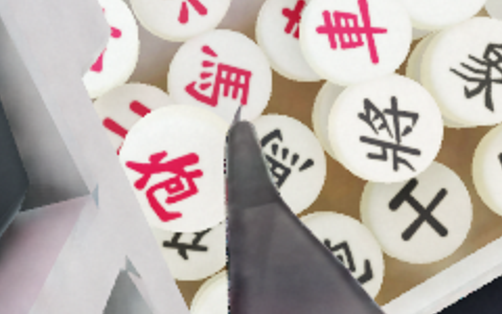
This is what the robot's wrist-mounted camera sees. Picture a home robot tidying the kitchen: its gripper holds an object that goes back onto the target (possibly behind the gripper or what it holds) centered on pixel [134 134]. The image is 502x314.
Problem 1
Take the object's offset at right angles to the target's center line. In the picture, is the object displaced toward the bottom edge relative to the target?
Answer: Yes
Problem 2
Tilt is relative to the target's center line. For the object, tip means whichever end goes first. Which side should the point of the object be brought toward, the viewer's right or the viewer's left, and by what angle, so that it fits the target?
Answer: The viewer's left, 9°
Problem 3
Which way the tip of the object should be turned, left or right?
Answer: It should be turned to the left.
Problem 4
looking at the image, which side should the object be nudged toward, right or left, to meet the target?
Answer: left
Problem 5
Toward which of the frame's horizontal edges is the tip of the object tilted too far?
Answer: Toward the top edge
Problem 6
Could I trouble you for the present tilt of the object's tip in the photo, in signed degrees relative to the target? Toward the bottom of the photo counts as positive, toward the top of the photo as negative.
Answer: -25°
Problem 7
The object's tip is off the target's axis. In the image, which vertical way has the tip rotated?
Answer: Up
